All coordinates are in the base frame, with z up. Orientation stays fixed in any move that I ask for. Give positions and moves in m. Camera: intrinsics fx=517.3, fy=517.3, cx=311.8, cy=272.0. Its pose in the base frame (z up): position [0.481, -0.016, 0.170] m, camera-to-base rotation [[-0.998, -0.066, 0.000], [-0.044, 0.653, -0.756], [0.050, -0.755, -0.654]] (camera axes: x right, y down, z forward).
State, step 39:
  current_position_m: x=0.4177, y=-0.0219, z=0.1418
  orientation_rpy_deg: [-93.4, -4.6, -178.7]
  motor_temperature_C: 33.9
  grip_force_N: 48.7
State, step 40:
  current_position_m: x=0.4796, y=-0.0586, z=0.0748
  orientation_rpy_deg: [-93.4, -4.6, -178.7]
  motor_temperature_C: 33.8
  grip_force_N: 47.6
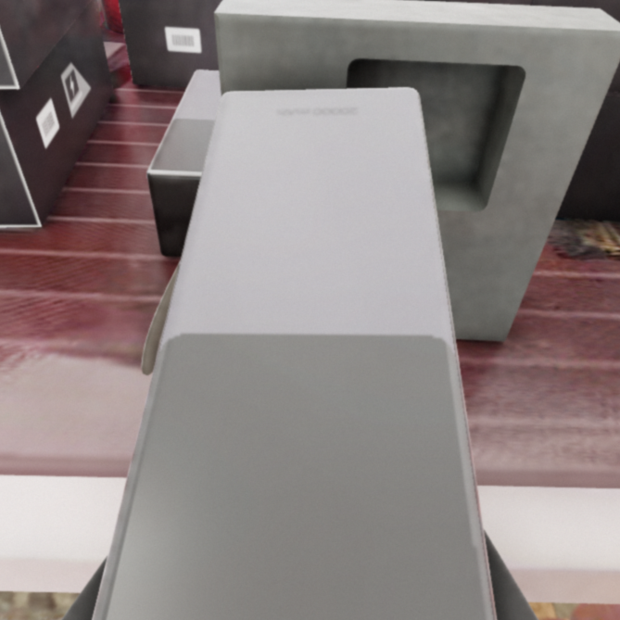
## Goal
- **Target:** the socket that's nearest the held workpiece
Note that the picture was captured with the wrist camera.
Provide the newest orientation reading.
[-93.4, -4.6, -178.7]
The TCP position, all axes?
x=0.4796, y=-0.0586, z=0.0748
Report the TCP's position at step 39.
x=0.4177, y=-0.0219, z=0.1418
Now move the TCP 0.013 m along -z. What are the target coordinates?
x=0.4796, y=-0.0586, z=0.0618
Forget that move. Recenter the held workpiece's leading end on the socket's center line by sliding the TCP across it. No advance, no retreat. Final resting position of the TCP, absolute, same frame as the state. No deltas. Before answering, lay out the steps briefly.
Now at x=0.4796, y=-0.0586, z=0.0748
Move by x=-0.0324, y=0.0000, z=-0.0018
x: 0.4796 - 0.0324 = 0.4472
y: -0.0586 + 0.0000 = -0.0586
z: 0.0748 - 0.0018 = 0.0730
So: x=0.4472, y=-0.0586, z=0.0730
